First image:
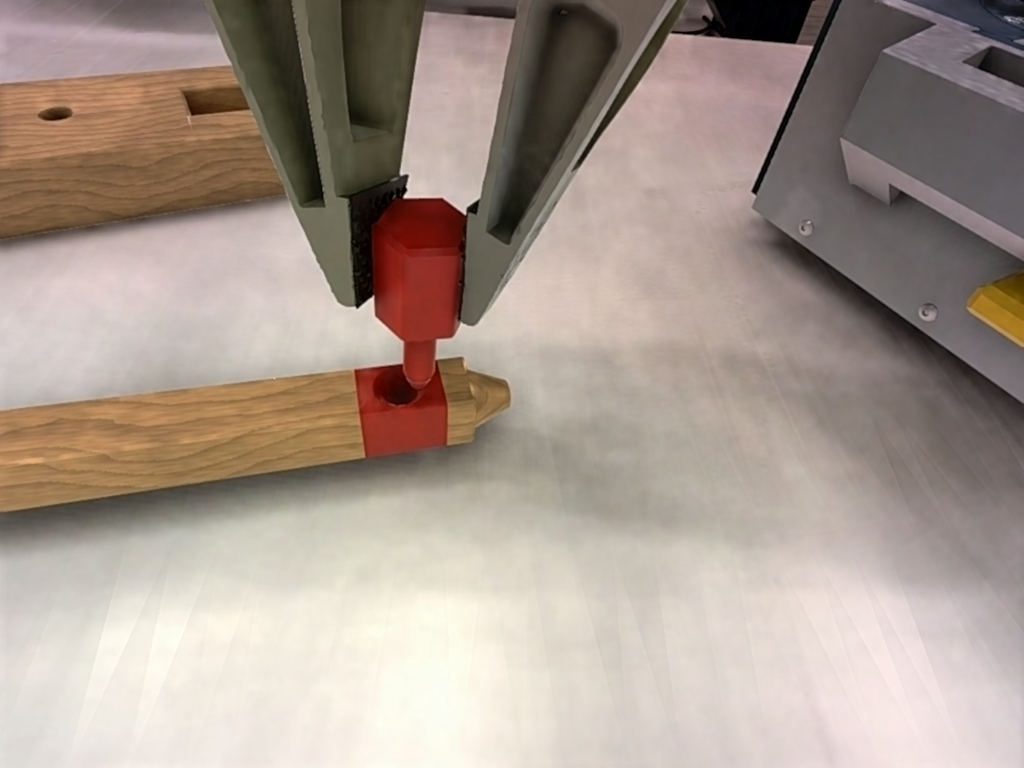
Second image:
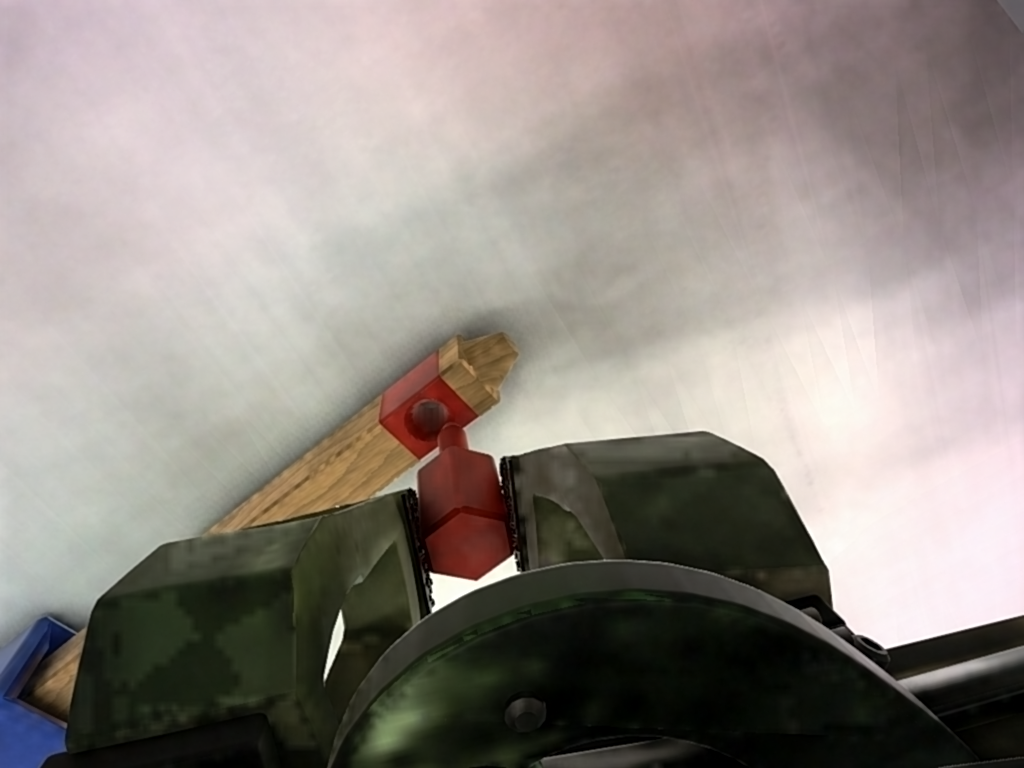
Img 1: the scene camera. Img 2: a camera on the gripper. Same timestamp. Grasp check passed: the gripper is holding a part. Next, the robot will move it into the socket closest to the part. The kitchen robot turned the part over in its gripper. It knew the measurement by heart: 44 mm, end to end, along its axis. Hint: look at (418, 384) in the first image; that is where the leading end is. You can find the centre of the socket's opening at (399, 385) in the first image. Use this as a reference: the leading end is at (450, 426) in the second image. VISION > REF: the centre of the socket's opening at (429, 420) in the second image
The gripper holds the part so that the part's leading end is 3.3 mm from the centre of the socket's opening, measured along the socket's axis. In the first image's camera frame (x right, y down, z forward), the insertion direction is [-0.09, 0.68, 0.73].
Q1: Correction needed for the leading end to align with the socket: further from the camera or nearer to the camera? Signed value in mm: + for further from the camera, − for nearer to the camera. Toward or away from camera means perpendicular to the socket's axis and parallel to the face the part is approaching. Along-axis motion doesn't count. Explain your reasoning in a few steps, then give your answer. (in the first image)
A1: The first image: leading end at (418, 384), socket at (399, 385)
The second image: leading end at (450, 426), socket at (429, 420)
Let g be the gap along the axis, d the offset away from the first image's camera, and s the offset to the right in the first image
s ≈ 4.2 mm
In the first image it looks 0.0 mm out along the axis: 0.68 g + 0.73 d - 0.02 s = 0.0
In the second image it looks 1.6 mm out along the axis: 0.51 g - 0.69 d - 0.51 s = 1.6
Solving: g = 3.3 mm, d = -3.0 mm
Answer: 3.0
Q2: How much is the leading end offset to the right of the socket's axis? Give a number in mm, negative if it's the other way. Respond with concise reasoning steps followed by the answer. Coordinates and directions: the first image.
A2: Leading end at (418, 384), socket at (399, 385)
Gap along the axis ≈ 3.3 mm
Pushed straight in, it lands at (418, 394)
Its miss has a component of 18.2 px to the right
Scale that way ≈ 4.32 px/mm
Offset = 18.2 / 4.32 = 4.2 mm
Answer: 4.2
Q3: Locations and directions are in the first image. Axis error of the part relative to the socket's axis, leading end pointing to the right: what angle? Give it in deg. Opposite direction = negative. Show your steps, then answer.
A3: Leading end at (418, 384)
30 mm back along its center line: (422, 283)
If it were straight, that would be at (414, 279)
The difference has a component of 7.6 px to the right
At about 5.21 px/mm, that's 7.6 / 5.21 = 1.5 mm
Its rear end leans asin(1.5 / 30) = 3° that way, so its leading end points to the left
Answer: -3
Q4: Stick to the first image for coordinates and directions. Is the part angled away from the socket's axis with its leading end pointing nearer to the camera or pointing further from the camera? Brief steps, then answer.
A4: Leading end at (418, 384)
30 mm back along its center line: (422, 283)
If it were straight, that would be at (414, 279)
The difference has a component of 3.7 px nearer to the camera
At about 3.2 px/mm, that's 3.7 / 3.2 = 1.2 mm
Its rear end leans asin(1.2 / 30) = 2° that way, so its leading end points further from the camera
Answer: Further
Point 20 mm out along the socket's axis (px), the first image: (395, 321)
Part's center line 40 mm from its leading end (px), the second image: (466, 534)
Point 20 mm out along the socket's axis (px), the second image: (428, 465)
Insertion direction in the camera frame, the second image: [-0.10, -0.46, 0.88]
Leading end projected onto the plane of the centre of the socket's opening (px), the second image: (450, 420)
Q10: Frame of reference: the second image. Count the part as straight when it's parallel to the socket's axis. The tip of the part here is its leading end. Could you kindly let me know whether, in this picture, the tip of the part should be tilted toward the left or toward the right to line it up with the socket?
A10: The tip should be tilted toward the right.
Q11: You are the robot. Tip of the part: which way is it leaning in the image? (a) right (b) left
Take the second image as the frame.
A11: b
